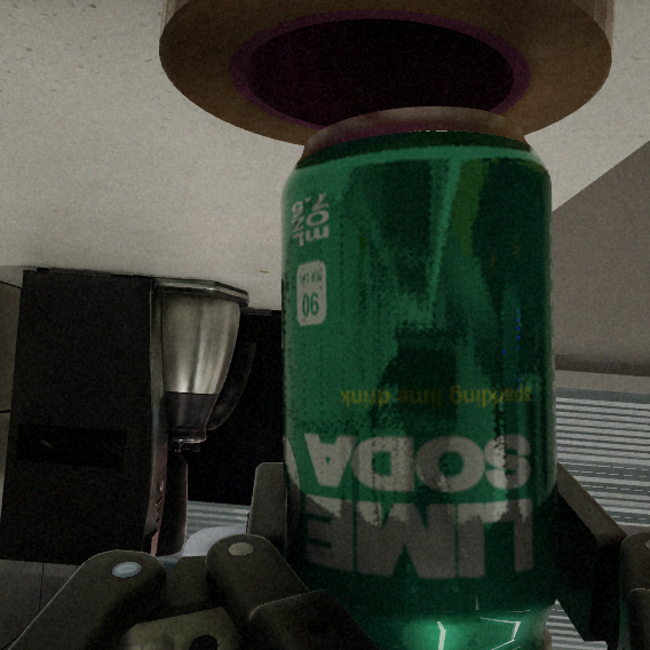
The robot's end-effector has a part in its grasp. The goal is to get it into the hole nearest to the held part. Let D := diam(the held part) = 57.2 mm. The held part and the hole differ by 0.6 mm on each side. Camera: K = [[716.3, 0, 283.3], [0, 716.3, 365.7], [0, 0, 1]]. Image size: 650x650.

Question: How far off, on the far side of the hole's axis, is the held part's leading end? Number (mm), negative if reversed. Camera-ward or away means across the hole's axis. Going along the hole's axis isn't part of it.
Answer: -0.8
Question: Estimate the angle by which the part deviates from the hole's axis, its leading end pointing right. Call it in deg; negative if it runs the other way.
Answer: -5
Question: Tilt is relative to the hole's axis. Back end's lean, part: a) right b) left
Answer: a
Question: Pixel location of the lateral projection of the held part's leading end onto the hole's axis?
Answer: (371, 146)
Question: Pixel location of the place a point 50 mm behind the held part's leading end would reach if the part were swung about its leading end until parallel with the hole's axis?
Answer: (393, 374)
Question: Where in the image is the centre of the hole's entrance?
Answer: (375, 85)
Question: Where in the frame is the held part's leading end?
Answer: (410, 146)
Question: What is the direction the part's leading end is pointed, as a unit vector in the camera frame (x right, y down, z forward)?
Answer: [-0.01, -1.00, 0.02]
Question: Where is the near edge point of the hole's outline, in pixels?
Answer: (376, 18)
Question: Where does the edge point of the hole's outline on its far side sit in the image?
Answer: (375, 132)
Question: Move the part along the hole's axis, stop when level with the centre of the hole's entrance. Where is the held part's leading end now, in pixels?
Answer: (415, 85)
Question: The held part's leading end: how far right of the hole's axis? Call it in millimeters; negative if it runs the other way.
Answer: 8.6
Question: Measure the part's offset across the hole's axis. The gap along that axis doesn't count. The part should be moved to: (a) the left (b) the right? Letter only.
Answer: a
